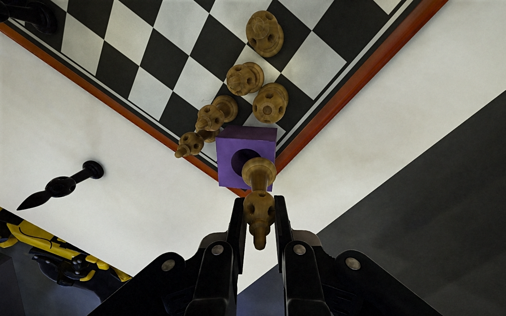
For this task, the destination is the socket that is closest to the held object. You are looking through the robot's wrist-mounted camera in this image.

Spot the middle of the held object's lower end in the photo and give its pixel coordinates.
(259, 171)

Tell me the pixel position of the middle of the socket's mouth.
(247, 164)

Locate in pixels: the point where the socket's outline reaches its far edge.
(242, 177)

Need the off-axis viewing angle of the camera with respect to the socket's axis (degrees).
29 degrees

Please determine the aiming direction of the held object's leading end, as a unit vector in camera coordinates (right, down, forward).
[0.02, -0.48, 0.87]

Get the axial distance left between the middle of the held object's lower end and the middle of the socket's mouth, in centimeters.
1.9 cm

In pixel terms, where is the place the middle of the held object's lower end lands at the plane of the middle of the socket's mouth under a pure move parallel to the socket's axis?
(261, 160)

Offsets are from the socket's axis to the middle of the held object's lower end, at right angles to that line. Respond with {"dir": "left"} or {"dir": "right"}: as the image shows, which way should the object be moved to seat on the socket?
{"dir": "left"}

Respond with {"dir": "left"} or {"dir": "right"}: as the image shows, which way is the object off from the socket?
{"dir": "right"}

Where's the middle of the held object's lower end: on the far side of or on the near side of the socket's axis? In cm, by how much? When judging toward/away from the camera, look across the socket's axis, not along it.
near side, 0.8 cm

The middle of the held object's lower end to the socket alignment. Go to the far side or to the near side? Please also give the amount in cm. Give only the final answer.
far side, 0.8 cm

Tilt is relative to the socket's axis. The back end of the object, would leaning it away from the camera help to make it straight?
No

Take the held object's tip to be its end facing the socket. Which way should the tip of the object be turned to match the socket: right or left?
Right

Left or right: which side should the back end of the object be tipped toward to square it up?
Left
